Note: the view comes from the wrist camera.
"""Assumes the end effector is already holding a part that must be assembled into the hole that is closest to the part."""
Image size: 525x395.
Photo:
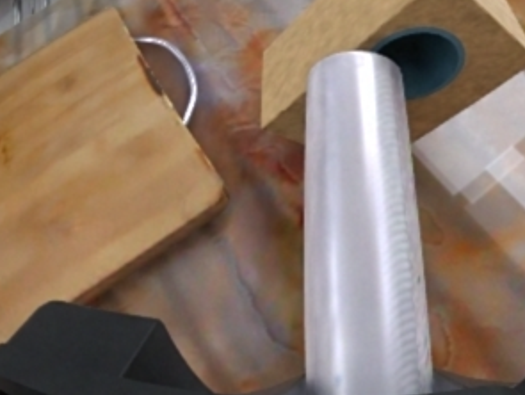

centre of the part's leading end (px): x=354, y=79
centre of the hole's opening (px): x=413, y=66
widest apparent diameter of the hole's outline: 93 px
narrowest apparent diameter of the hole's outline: 61 px
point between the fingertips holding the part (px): x=366, y=380
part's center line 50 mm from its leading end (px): x=359, y=188
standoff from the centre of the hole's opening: 3.9 mm
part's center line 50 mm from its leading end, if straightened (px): x=370, y=181
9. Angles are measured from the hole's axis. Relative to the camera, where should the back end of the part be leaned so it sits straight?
Toward the camera
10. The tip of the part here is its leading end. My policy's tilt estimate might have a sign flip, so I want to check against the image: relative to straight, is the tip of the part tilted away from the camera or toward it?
The tip is tilted toward the camera.
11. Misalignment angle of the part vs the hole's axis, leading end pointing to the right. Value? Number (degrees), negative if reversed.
6
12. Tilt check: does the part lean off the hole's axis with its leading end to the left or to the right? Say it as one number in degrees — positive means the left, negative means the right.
-6
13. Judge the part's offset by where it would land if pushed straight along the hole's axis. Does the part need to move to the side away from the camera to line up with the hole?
Yes
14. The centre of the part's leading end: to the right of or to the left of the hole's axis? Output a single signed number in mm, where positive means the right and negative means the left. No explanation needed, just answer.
-26.8
